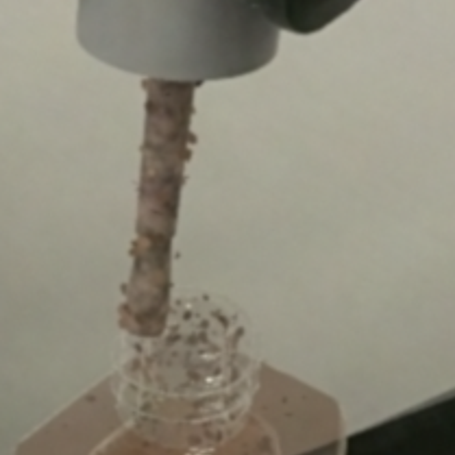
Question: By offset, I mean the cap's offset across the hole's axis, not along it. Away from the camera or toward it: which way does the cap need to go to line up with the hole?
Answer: away
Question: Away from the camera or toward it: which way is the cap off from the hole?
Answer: toward
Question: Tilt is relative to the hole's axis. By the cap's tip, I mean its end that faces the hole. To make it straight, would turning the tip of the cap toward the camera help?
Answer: No
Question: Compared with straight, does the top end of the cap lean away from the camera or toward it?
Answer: away
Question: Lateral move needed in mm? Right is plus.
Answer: 3.7 mm
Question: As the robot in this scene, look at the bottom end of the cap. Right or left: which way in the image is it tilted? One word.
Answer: left
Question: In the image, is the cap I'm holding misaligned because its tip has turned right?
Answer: No
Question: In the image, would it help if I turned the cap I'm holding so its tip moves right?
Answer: Yes
